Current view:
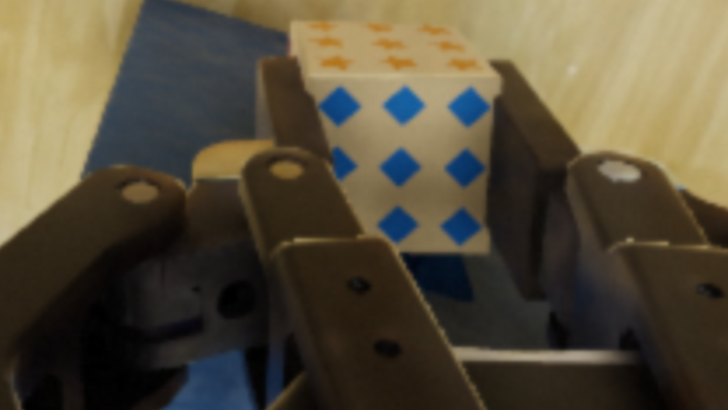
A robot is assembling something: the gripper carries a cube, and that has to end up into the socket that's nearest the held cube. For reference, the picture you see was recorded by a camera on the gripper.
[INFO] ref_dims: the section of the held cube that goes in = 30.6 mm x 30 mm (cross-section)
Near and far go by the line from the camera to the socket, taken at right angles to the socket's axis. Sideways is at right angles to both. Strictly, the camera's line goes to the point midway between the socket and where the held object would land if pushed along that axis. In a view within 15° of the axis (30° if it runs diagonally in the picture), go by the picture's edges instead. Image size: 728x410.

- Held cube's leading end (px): [376, 214]
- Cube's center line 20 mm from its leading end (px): [385, 105]
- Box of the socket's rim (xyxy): [285, 150, 477, 306]
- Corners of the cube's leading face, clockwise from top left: [282, 175], [442, 181], [489, 261], [299, 253]
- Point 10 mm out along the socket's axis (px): [392, 176]
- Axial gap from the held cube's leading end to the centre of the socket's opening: 5 mm
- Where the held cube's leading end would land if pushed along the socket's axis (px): [366, 238]
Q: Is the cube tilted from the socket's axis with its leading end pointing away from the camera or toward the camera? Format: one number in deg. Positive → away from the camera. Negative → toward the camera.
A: -3
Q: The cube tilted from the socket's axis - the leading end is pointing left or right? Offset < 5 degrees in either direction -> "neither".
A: Right
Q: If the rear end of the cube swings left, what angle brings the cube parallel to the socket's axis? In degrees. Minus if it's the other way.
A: -16
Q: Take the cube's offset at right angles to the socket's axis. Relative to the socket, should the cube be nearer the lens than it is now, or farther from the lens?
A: Farther
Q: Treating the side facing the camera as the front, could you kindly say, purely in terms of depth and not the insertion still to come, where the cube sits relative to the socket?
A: In front of it
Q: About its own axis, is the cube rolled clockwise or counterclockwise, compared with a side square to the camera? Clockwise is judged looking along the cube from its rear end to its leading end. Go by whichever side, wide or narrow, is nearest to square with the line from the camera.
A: Counterclockwise
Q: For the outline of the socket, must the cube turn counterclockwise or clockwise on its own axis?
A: Clockwise
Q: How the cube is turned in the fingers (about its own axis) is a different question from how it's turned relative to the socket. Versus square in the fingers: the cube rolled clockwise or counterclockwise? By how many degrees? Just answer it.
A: 1 degree counterclockwise
